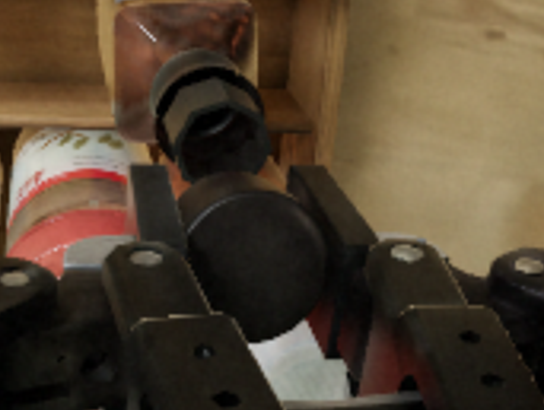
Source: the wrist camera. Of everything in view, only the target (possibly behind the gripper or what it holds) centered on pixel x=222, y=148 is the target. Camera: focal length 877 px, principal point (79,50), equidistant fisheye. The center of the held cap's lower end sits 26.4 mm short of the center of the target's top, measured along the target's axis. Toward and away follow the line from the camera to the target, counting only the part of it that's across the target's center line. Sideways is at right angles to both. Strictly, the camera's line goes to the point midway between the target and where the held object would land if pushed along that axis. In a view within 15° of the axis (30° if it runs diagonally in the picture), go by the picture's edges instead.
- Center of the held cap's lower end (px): (230,239)
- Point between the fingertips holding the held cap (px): (222,211)
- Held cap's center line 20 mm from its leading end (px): (253,270)
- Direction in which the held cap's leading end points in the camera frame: [-0.03, -0.04, 1.00]
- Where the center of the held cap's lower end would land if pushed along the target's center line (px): (207,182)
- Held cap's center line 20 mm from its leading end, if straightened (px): (252,294)
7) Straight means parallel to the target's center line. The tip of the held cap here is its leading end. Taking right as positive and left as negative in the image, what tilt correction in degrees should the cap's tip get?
5°
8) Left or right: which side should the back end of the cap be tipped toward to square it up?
Left
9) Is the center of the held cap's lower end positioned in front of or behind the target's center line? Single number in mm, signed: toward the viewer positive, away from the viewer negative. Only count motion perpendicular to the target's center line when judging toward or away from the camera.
-5.8
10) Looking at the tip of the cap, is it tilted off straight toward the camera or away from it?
Away
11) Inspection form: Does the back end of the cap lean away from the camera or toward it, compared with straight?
The back end leans 12° toward the camera.
